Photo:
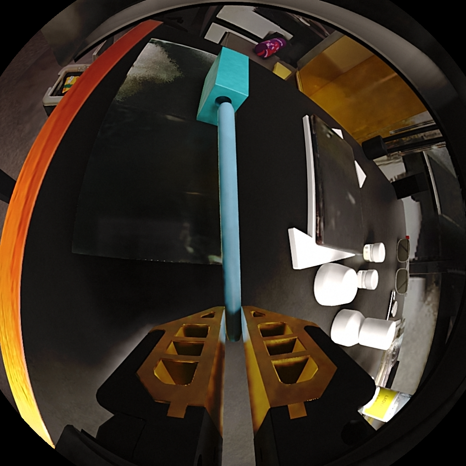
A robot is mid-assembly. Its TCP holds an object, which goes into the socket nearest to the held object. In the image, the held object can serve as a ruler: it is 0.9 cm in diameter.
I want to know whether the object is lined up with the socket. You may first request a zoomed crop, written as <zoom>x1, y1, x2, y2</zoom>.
<zoom>170, 40, 270, 140</zoom>
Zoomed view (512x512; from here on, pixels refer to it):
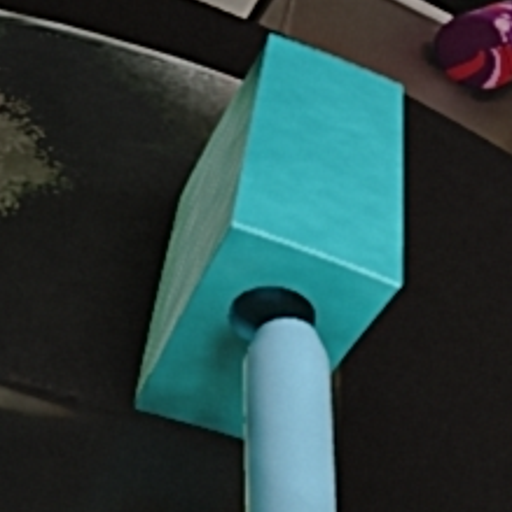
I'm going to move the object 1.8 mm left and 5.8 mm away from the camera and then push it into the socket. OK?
No. Swing the object's tail end 6 degrees left and 5 degrees towards the camera, pivoting on its leading end. Then make that move, and slide it straight in.
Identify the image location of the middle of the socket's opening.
[272, 316]
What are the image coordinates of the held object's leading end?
[285, 338]
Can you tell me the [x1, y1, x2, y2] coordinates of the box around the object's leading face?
[249, 316, 320, 358]
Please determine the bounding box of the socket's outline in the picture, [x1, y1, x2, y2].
[227, 285, 316, 345]
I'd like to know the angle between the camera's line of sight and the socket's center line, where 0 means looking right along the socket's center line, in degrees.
43
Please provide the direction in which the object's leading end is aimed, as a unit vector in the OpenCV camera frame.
[-0.04, -1.00, 0.05]
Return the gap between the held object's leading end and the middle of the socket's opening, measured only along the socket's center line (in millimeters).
9.8
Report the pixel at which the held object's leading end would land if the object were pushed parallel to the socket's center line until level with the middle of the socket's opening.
[291, 283]
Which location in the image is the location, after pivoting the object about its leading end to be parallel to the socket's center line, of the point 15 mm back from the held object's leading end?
[275, 435]
